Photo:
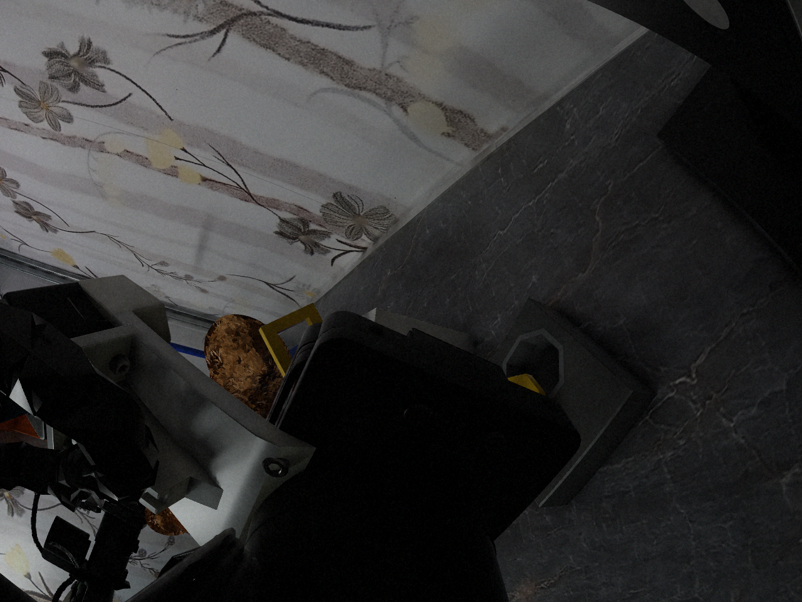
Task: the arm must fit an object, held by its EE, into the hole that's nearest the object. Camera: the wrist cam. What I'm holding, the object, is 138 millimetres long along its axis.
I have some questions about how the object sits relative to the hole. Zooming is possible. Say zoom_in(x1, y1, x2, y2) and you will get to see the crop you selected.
zoom_in(380, 300, 630, 550)
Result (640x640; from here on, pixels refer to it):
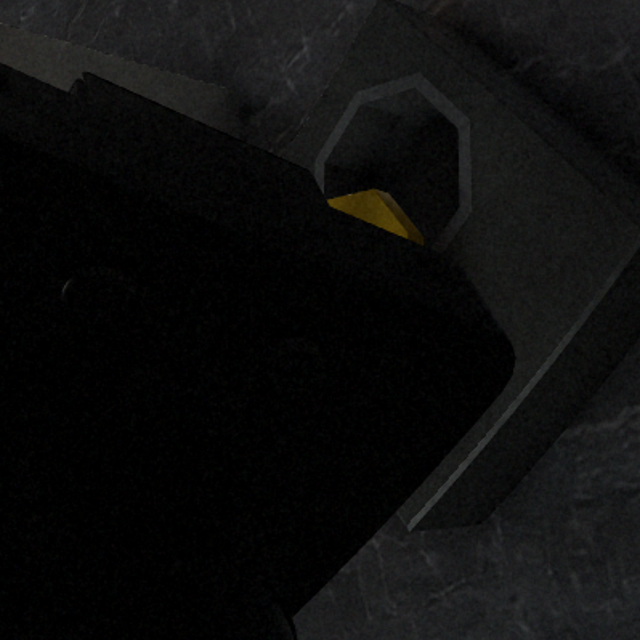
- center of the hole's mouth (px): [387, 183]
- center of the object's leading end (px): [355, 286]
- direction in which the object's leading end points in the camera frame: [0.86, 0.35, 0.36]
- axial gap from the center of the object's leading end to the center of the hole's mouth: 5.9 mm
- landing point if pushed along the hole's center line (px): [374, 289]

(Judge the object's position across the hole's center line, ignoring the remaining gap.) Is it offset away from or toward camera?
Toward

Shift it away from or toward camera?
Away

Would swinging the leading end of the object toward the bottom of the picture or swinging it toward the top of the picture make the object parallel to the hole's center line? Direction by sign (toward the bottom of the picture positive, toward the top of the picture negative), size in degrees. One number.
-5

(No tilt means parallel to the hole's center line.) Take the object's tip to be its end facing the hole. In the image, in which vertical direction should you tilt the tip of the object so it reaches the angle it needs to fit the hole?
Up

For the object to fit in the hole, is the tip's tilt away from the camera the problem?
No

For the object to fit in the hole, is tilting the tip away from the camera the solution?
Yes
